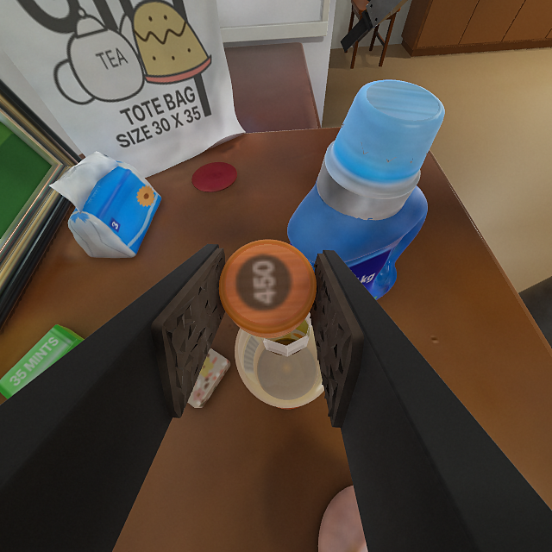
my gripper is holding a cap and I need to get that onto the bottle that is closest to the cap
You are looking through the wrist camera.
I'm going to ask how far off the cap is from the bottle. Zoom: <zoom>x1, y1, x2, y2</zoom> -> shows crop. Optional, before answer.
<zoom>180, 230, 330, 380</zoom>
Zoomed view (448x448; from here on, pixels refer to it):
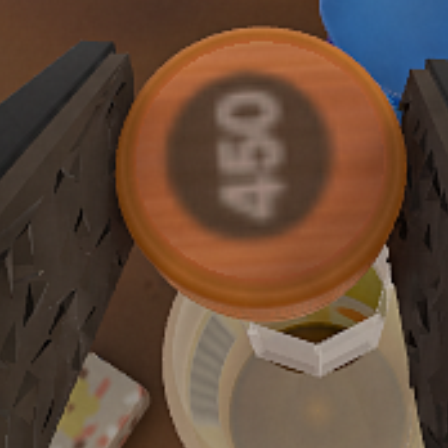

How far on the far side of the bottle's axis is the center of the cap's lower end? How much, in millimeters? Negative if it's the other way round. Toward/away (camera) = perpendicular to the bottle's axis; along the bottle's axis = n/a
4.5

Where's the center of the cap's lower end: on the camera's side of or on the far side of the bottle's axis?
far side

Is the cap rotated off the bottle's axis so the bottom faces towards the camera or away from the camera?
away

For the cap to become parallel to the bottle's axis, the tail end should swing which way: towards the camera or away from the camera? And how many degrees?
away, 12°
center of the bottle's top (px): (310, 261)
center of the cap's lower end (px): (265, 195)
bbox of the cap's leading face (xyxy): [142, 81, 388, 322]
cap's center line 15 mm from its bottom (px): (261, 163)
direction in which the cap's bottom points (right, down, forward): [0.00, 0.31, 0.95]
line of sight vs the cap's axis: 13°
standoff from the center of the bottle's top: 14.4 mm
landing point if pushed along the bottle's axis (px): (272, 236)
